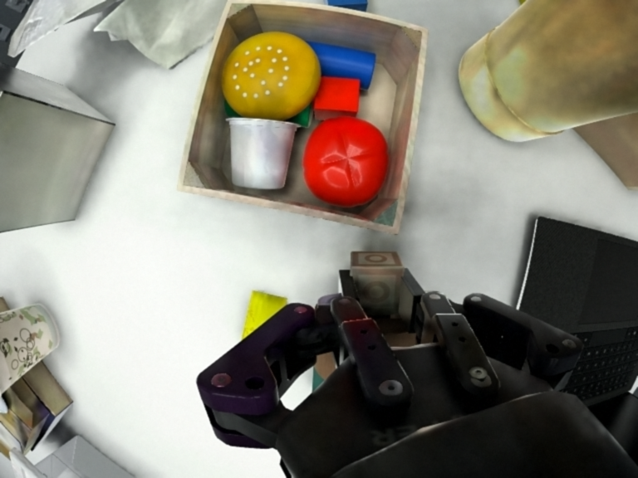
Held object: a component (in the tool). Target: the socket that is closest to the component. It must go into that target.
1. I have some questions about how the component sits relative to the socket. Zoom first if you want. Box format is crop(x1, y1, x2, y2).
crop(310, 230, 420, 340)
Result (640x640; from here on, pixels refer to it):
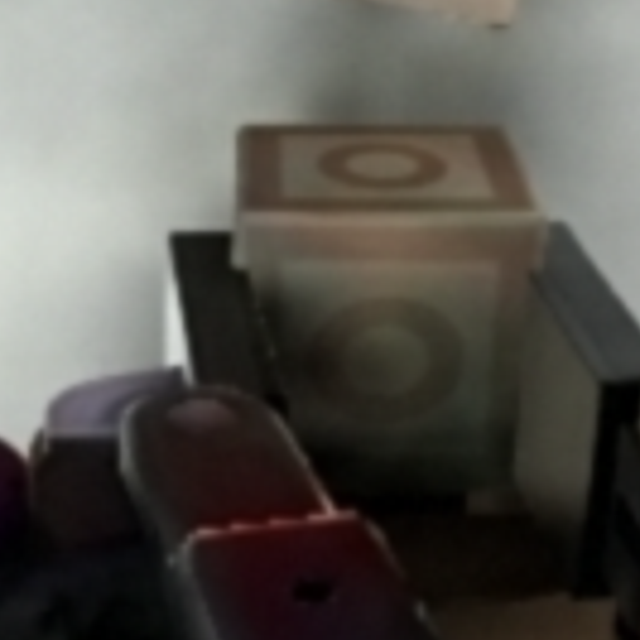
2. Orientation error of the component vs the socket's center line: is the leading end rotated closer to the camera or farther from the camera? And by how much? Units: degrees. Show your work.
If it were straight, the component would be seen about 70° from end-on
It's seen about 63° from end-on
Its back end leans 70 - 63 = 7° closer to the camera, so its leading end points farther from the camera
Final answer: 7° farther
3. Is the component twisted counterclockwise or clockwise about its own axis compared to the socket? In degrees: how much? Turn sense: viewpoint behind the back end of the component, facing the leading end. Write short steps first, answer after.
Across its leading end, its midline runs from (232, 427) to (507, 429)
Matched to the socket, that would run from (232, 432) to (506, 424)
So it's rolled about 4° clockwise
Final answer: 4° clockwise
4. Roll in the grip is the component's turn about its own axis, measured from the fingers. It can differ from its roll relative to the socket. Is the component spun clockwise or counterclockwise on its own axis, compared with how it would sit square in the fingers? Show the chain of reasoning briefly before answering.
Across its leading end, its midline runs from (232, 427) to (507, 429)
Square in the fingers, that would run from (232, 434) to (504, 421)
So it's rolled about 7° clockwise
Final answer: clockwise
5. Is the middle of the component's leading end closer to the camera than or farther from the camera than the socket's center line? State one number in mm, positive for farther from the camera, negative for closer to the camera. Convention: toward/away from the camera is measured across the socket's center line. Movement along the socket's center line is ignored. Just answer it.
-0.2
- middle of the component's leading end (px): (370, 429)
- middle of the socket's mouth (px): (363, 456)
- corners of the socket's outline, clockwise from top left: (214, 405), (475, 409), (533, 512), (227, 510)
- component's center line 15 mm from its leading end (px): (377, 297)
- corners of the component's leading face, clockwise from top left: (234, 368), (491, 370), (525, 496), (228, 495)
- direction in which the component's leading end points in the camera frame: [0.02, 0.97, 0.25]
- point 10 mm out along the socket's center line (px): (370, 366)
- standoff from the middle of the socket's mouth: 3.2 mm
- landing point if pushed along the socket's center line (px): (368, 457)
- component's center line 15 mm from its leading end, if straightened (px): (381, 291)
